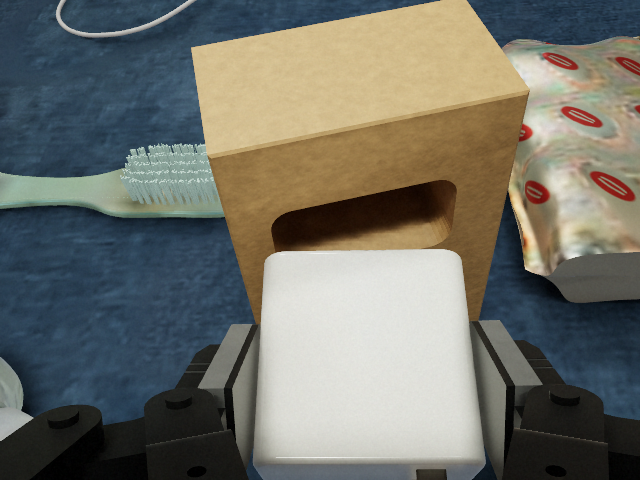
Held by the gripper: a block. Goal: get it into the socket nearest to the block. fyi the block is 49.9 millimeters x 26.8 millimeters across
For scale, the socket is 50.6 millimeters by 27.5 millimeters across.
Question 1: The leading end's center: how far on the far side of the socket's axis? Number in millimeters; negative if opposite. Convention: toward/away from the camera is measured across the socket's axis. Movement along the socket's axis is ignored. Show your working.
Leading end at [361, 273], socket at [365, 230]
Gap along the axis ≈ 11.8 mm
Pushed straight in, it lands at [350, 239]
Its miss has a component of 4.6 px away from the camera
Scale that way ≈ 2.27 px/mm
Offset = 4.6 / 2.27 = 2.0 mm
So: 2.0

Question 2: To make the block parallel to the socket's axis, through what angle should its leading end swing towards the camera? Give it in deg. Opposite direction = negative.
-7

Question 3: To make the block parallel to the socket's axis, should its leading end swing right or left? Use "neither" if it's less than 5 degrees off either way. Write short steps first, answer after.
Leading end at [361, 273]
50 mm back along its center line: [367, 471]
If it were straight, that would be at [420, 454]
The difference has a component of 57.5 px left
At about 4.55 px/mm, that's 57.5 / 4.55 = 12.6 mm
Its tail end leans asin(12.6 / 50) = 15° that way, so its leading end points right
So: left

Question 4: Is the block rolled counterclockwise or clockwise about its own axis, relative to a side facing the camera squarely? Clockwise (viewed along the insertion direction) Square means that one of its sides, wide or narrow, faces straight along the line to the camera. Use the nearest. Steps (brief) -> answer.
Across its leading end, its midline runs from [267, 274] to [456, 271]
Square to the camera, that would run from [268, 275] to [457, 270]
So it's rolled about 2° clockwise
So: clockwise

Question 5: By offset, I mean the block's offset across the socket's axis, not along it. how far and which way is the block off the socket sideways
4.7 mm left

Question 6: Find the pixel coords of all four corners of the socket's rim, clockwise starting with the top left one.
[267, 216], [459, 175], [450, 242], [281, 279]

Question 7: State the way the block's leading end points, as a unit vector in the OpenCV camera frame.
[0.01, -0.86, 0.50]

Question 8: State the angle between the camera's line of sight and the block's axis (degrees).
63 degrees

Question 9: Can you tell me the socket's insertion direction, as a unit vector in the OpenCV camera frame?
[-0.21, -0.75, 0.63]
